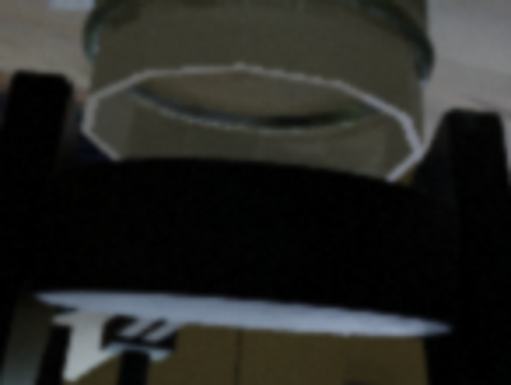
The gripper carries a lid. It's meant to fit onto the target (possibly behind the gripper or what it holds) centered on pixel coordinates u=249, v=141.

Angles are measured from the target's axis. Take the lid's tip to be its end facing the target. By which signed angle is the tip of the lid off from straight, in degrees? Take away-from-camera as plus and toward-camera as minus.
-8°
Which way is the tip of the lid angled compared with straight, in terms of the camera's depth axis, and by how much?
Toward the camera, 8°
